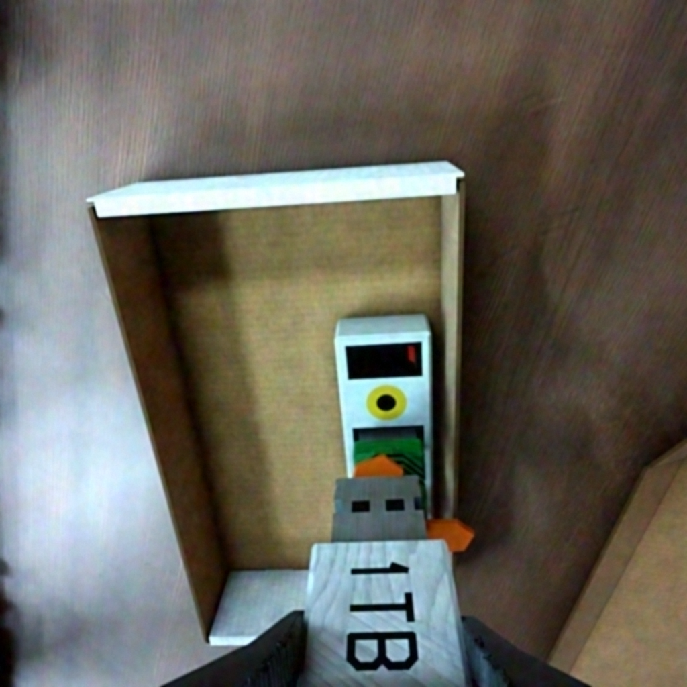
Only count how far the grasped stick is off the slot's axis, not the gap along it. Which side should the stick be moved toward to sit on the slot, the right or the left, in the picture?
right

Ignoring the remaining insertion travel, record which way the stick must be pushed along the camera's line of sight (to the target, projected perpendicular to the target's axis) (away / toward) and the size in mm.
Toward, 12.4 mm

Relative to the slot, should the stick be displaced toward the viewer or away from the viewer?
Toward the viewer

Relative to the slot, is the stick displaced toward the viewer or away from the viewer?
Away from the viewer
